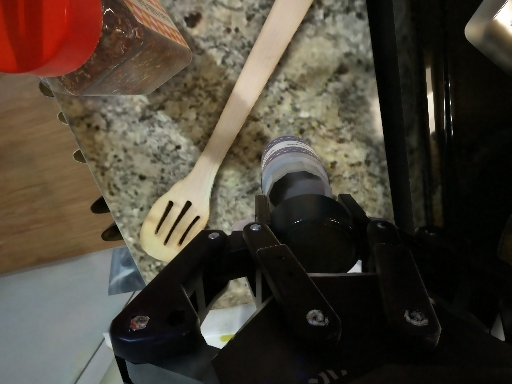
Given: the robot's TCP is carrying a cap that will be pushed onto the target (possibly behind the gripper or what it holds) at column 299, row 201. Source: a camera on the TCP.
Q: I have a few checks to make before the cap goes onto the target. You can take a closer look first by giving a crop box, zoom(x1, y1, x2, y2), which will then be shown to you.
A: zoom(210, 130, 390, 310)
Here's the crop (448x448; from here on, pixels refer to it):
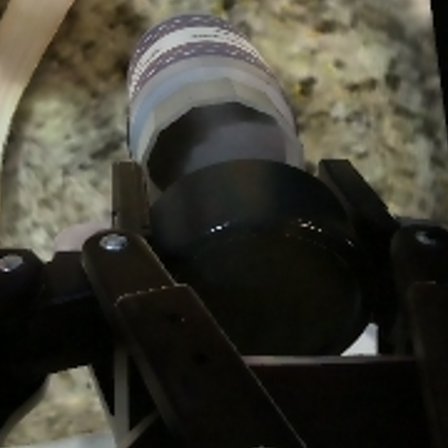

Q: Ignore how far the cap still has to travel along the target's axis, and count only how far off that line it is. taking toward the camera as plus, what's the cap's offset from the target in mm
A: -10 mm

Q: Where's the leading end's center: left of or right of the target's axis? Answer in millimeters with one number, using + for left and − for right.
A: 0

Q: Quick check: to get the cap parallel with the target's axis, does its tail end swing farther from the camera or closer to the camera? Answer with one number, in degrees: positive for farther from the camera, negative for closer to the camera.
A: -12.5

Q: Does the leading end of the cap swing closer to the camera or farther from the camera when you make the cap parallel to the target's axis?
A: Farther

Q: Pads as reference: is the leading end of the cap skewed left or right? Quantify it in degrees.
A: Left, 0.4 deg
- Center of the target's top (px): (221, 176)
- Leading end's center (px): (241, 241)
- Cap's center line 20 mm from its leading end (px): (259, 306)
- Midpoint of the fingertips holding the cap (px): (226, 194)
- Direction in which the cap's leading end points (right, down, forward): [-0.02, -0.53, 0.85]
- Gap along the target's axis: 14 mm
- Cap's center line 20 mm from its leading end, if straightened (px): (255, 288)
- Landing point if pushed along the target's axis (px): (233, 214)
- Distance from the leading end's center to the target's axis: 10 mm
